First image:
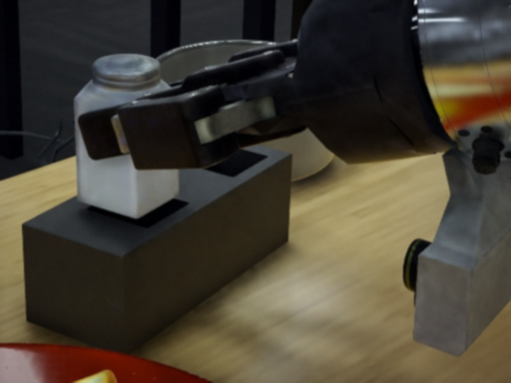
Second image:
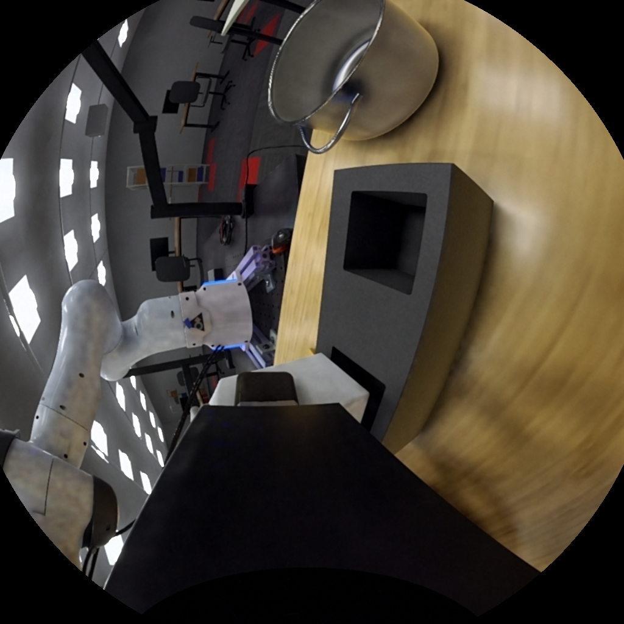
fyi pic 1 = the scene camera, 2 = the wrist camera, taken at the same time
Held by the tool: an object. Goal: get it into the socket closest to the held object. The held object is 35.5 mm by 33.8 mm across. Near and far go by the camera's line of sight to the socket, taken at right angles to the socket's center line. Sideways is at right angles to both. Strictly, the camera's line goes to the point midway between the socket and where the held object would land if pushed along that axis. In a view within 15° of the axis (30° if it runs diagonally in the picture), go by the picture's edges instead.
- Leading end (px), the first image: (128, 198)
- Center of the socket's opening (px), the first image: (138, 206)
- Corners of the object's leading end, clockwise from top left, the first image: (76, 201), (120, 178), (180, 195), (137, 220)
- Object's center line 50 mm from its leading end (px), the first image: (127, 98)
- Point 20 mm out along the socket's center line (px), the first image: (138, 167)
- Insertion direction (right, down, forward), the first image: [-0.03, 0.91, 0.41]
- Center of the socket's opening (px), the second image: (350, 392)
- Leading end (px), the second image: (338, 397)
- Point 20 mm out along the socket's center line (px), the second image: (316, 407)
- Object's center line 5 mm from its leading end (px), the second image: (330, 401)
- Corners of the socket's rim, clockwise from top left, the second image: (332, 345), (386, 385), (367, 438), (324, 396)
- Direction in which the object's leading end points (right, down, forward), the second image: [0.84, -0.14, 0.53]
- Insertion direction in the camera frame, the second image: [0.83, -0.14, 0.54]
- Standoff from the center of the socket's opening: 5 mm
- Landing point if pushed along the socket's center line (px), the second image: (345, 394)
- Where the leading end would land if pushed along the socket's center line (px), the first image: (128, 207)
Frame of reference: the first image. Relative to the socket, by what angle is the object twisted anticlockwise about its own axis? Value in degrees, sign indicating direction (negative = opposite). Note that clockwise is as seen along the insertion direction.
0
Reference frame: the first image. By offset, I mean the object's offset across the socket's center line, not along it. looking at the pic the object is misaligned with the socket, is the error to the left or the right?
to the left
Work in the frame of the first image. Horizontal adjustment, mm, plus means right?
5 mm
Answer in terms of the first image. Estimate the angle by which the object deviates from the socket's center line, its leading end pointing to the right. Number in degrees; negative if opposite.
0
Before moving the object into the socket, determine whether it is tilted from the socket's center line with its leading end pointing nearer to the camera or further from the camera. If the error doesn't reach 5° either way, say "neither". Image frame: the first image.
neither
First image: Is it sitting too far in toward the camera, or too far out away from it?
Too far in toward the camera
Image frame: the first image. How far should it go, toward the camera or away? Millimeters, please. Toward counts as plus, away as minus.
-1 mm
